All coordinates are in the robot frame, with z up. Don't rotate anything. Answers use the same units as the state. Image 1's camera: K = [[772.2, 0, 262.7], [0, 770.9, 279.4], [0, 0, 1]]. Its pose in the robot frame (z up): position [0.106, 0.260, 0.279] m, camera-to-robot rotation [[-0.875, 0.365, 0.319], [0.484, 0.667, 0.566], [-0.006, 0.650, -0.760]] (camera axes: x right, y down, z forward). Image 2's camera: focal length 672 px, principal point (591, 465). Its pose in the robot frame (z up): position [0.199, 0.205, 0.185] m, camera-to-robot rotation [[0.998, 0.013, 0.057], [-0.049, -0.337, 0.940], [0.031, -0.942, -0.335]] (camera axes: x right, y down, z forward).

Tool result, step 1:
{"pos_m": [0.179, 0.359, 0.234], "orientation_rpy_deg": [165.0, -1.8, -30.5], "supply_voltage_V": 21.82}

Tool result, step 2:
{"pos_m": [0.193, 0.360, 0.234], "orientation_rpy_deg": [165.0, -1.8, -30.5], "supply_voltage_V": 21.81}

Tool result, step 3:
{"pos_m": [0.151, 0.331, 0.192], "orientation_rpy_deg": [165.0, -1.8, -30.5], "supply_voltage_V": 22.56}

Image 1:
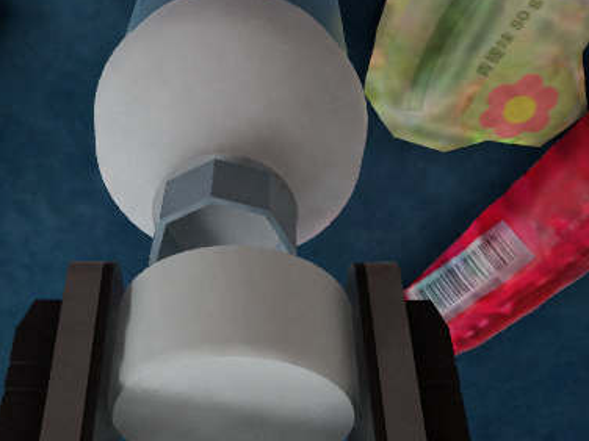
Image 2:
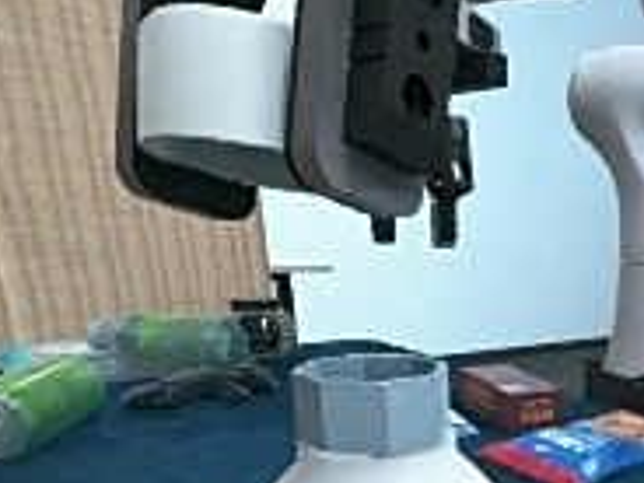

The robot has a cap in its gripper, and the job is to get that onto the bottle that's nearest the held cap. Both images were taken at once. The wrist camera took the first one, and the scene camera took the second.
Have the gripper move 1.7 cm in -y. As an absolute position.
[0.151, 0.314, 0.192]
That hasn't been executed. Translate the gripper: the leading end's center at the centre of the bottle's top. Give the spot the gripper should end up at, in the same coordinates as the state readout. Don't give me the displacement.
[0.163, 0.343, 0.157]
